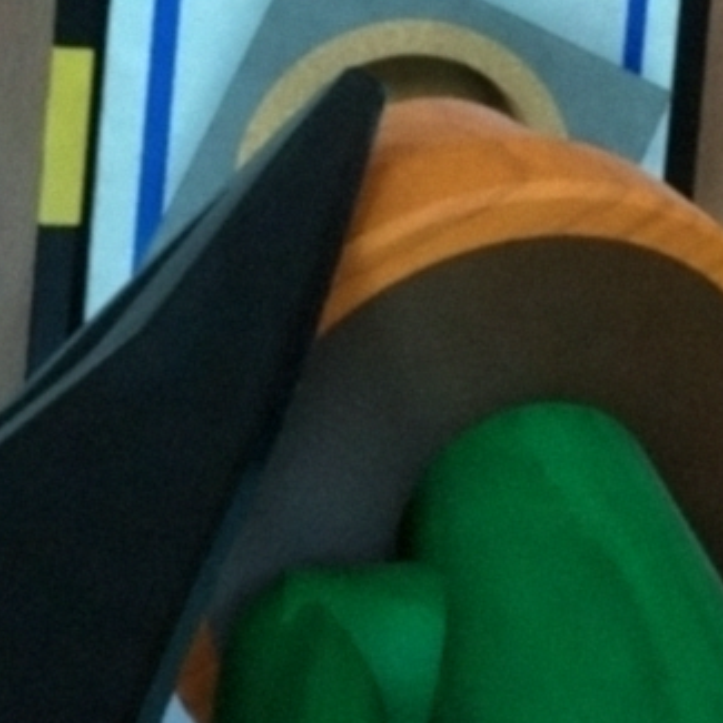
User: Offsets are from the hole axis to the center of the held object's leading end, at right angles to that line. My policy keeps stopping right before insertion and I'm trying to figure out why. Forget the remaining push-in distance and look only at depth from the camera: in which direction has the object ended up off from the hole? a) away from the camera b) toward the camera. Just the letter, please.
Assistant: a
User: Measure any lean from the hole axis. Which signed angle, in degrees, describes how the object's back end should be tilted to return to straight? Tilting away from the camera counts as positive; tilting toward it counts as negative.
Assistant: -6°
